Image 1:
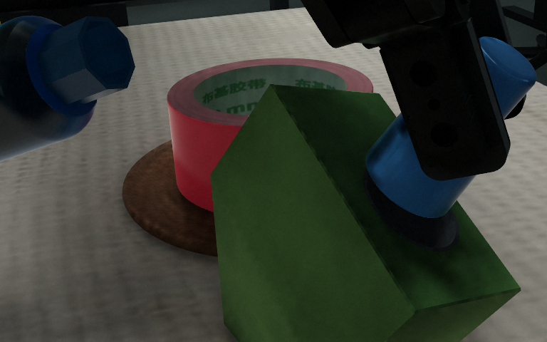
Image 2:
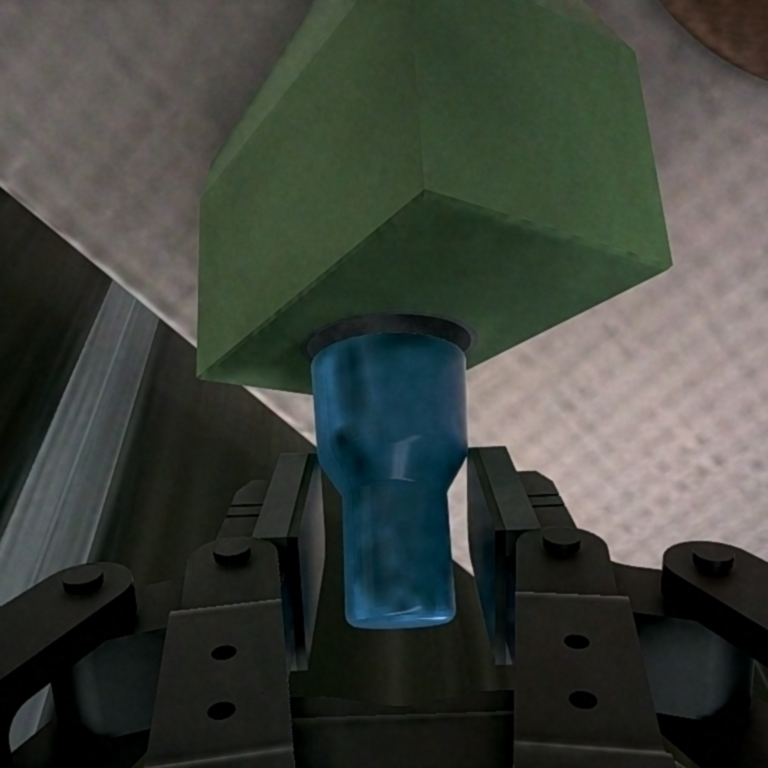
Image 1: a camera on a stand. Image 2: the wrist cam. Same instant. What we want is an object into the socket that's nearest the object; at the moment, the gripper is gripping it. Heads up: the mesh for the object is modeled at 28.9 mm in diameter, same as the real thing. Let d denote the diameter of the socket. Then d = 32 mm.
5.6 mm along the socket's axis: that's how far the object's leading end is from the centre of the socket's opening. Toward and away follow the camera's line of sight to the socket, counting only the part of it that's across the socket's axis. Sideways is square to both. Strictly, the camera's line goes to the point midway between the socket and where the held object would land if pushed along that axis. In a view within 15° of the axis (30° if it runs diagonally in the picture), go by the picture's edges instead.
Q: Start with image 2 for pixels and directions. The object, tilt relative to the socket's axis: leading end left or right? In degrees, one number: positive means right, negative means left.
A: 0

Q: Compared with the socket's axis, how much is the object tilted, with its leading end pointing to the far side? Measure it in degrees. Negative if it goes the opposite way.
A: 2

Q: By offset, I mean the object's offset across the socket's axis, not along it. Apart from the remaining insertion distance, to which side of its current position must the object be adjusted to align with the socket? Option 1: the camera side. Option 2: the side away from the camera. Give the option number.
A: 2

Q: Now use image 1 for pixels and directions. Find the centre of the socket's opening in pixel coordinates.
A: [411, 204]

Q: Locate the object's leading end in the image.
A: [407, 180]

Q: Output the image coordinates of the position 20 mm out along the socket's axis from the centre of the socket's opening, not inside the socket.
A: [453, 159]

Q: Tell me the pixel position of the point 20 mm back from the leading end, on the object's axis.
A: [447, 132]

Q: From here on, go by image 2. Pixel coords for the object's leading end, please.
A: [388, 363]

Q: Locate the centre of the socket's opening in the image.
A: [389, 346]

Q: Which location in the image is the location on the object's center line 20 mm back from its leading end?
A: [393, 466]

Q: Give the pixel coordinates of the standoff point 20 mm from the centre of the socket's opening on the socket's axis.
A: [394, 445]

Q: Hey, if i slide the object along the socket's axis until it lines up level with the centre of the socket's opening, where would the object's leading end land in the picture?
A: [386, 336]

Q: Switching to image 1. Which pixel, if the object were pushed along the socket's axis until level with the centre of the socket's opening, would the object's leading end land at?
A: [396, 193]
